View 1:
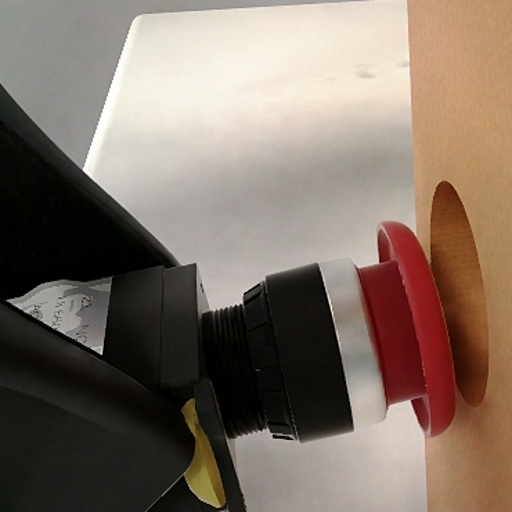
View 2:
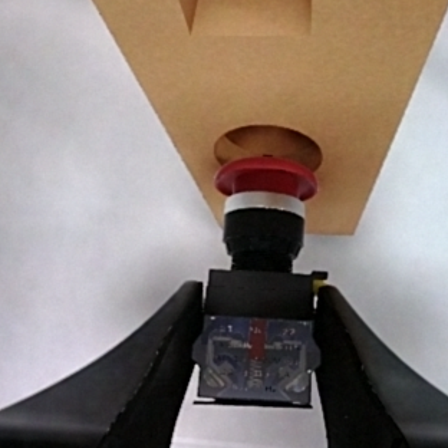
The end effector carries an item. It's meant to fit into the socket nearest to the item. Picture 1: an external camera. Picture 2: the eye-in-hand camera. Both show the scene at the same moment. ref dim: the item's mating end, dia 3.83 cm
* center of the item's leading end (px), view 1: (434,320)
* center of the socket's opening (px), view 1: (456,293)
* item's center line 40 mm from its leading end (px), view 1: (203,376)
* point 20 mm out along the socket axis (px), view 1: (341,309)
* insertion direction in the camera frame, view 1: [0.97, -0.12, 0.22]
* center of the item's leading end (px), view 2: (266,174)
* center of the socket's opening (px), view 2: (267,157)
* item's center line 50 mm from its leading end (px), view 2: (258,312)
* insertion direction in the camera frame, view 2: [0.07, -0.93, 0.37]
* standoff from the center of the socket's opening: 3.9 mm
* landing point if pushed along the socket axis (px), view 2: (267,164)
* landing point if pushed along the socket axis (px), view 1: (455,317)

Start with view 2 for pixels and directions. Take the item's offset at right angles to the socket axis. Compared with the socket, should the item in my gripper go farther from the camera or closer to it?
It should go closer to the camera.

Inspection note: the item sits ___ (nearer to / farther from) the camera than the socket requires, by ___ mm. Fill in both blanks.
Farther from, 5.2 mm

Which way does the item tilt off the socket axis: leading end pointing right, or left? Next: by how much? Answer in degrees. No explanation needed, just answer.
left, 1°

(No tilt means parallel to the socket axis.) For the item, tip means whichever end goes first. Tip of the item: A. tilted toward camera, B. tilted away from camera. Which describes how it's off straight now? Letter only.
A

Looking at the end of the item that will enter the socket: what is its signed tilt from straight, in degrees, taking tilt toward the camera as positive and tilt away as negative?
5°

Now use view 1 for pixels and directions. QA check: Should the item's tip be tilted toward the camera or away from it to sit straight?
The tip should be tilted 2° away from the camera.
